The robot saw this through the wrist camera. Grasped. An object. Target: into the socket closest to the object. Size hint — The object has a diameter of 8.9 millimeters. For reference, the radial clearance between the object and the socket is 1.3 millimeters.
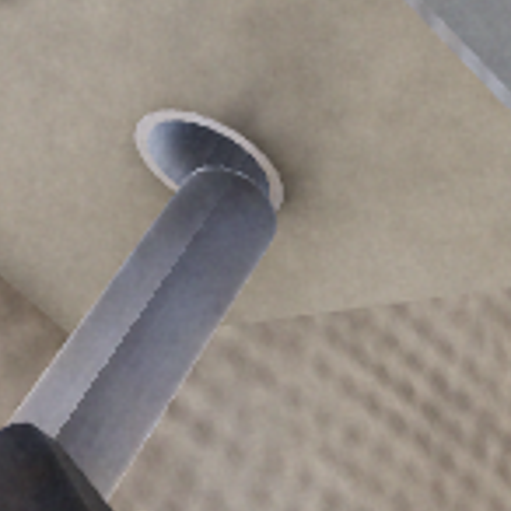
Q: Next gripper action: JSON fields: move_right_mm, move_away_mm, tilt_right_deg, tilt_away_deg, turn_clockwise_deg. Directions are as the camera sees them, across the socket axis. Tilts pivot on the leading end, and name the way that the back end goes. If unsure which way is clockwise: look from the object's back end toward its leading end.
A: {"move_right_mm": -3.5, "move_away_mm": -0.3, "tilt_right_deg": 5, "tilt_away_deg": 5, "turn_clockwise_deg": 0}
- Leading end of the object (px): (237, 196)
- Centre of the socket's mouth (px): (207, 166)
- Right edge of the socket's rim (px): (267, 199)
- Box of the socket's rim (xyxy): [146, 119, 269, 209]
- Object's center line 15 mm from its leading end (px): (148, 327)
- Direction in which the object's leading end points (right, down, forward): [0.52, -0.61, 0.60]
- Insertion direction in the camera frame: [0.46, -0.70, 0.54]
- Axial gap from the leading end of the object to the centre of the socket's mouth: 1.0 mm
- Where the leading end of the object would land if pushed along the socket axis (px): (242, 187)
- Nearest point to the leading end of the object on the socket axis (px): (202, 174)
